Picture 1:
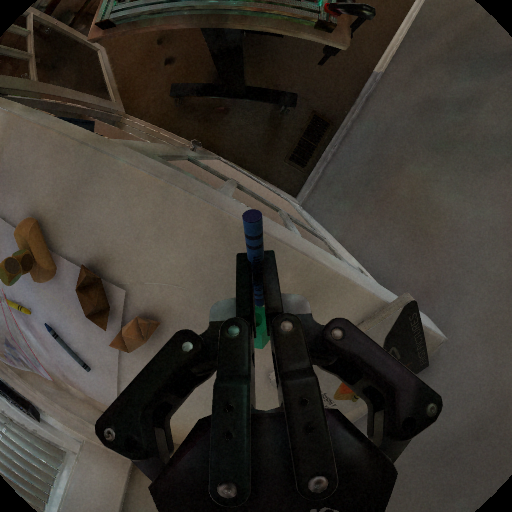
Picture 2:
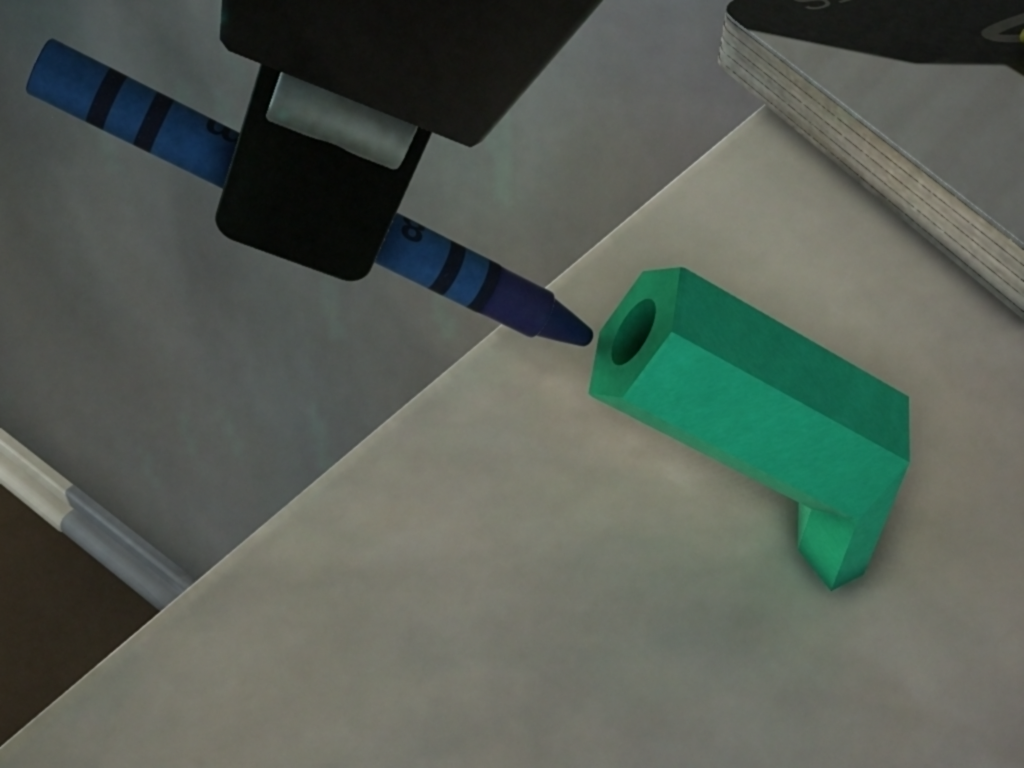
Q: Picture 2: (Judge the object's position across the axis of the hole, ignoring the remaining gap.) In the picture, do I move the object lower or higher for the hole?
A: Move it higher in the picture.
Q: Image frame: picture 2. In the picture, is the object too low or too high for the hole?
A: It's too low in the picture.
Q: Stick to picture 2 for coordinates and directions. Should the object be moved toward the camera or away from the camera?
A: toward the camera
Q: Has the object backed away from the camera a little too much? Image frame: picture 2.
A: Yes
